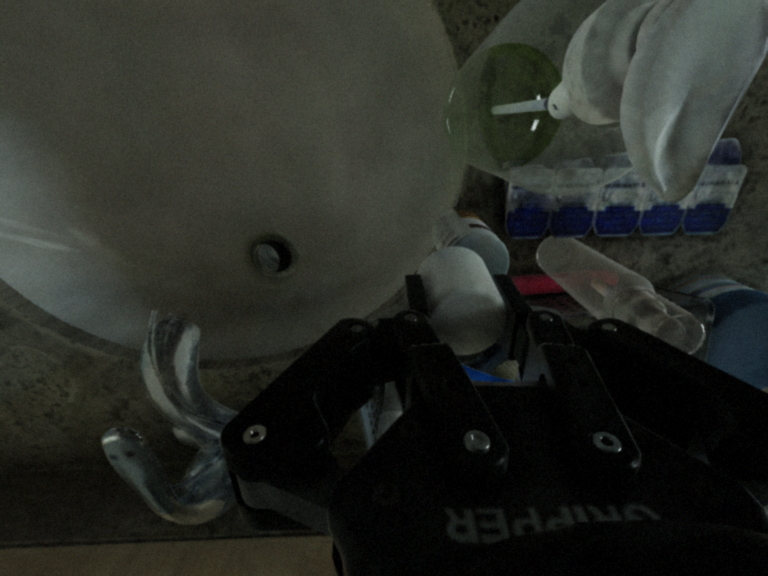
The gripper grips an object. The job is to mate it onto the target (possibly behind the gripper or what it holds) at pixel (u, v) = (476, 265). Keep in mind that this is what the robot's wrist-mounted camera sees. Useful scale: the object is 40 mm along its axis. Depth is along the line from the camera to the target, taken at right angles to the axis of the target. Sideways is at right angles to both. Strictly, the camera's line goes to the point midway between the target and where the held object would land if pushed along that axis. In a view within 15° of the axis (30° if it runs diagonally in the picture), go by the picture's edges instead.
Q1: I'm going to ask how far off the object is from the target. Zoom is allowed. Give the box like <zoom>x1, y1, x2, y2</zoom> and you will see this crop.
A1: <zoom>350, 190, 540, 380</zoom>
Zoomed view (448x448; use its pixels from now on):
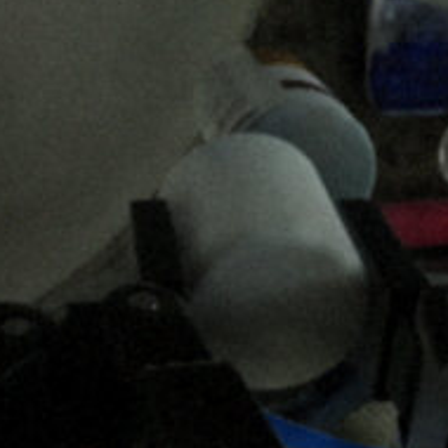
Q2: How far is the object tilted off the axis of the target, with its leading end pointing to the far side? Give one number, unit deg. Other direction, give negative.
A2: -6
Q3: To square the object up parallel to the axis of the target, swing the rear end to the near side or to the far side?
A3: Near side
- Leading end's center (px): [238, 208]
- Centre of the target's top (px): [298, 177]
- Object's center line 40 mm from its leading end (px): [271, 316]
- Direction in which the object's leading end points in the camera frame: [0.02, -0.48, 0.88]
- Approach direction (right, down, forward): [0.05, -0.38, 0.92]
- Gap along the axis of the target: 15.7 mm
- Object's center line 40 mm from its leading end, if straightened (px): [268, 294]
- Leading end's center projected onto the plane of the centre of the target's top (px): [230, 184]
